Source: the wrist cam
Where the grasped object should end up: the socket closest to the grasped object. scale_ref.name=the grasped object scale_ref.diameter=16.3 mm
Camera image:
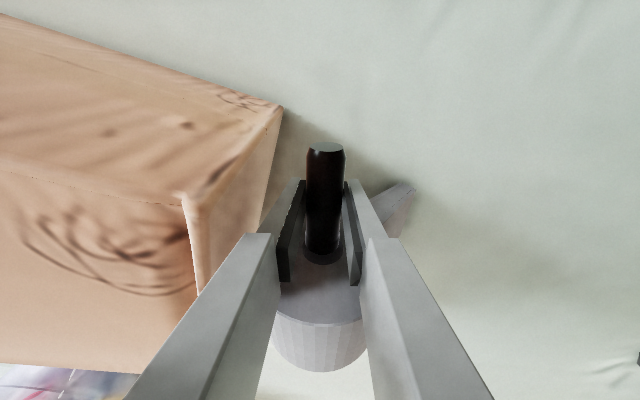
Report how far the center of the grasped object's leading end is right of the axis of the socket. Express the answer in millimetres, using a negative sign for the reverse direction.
-0.4
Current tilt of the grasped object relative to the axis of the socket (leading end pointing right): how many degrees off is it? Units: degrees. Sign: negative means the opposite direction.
0
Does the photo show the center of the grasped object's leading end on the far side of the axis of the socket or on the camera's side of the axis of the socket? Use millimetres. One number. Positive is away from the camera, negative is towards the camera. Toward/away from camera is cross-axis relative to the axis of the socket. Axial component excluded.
3.2
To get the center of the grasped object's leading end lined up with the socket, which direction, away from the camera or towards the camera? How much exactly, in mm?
towards, 3.2 mm
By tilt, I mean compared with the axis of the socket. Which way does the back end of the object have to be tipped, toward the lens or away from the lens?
Toward the lens
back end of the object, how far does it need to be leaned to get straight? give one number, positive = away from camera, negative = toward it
-2°
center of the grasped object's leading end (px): (322, 241)
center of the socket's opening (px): (322, 247)
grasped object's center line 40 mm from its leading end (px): (325, 164)
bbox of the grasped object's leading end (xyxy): [305, 230, 338, 254]
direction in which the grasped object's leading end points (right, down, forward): [-0.03, 0.84, 0.53]
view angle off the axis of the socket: 42°
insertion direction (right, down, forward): [-0.02, 0.83, 0.56]
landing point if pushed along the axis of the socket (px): (322, 242)
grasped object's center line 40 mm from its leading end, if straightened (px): (324, 165)
